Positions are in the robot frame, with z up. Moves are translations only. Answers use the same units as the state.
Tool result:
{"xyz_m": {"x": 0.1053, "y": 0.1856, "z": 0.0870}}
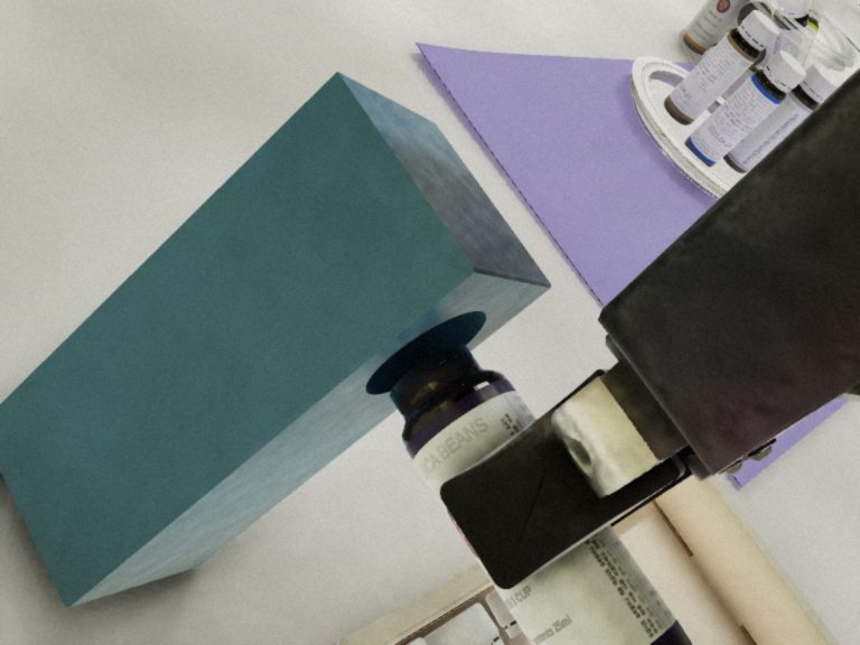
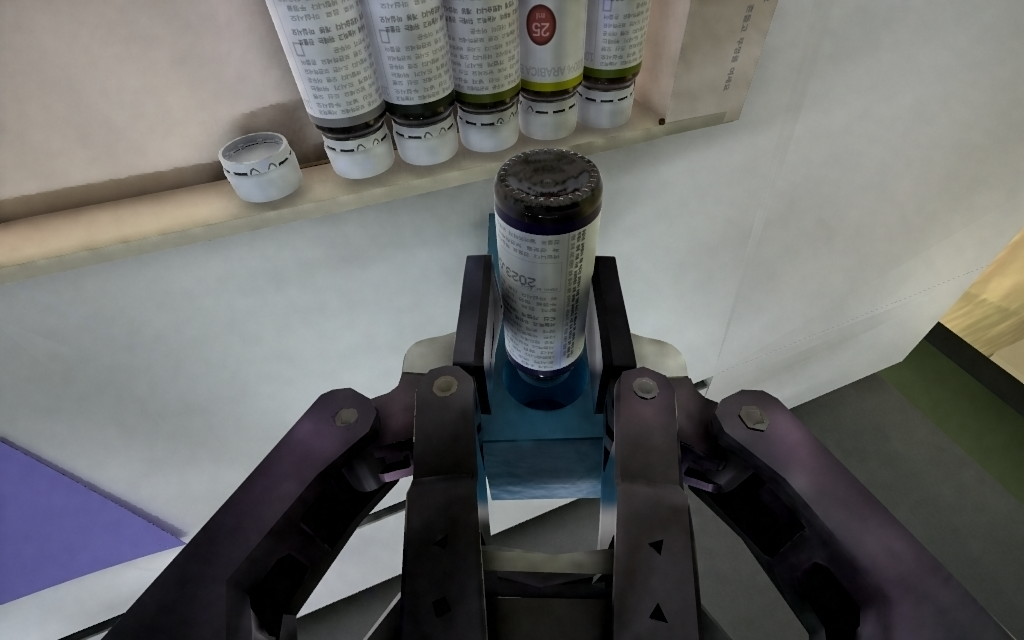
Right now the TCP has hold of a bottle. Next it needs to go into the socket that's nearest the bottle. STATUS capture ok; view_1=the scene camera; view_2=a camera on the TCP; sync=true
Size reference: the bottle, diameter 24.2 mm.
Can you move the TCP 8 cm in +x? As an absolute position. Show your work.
Now at {"x": 0.1053, "y": 0.1856, "z": 0.0870}
Move by {"x": 0.0800, "y": 0.0000, "z": 0.0000}
x: 0.1053 + 0.0800 = 0.1853
y: 0.1856 + 0.0000 = 0.1856
z: 0.0870 + 0.0000 = 0.0870
Final answer: {"x": 0.1853, "y": 0.1856, "z": 0.0870}
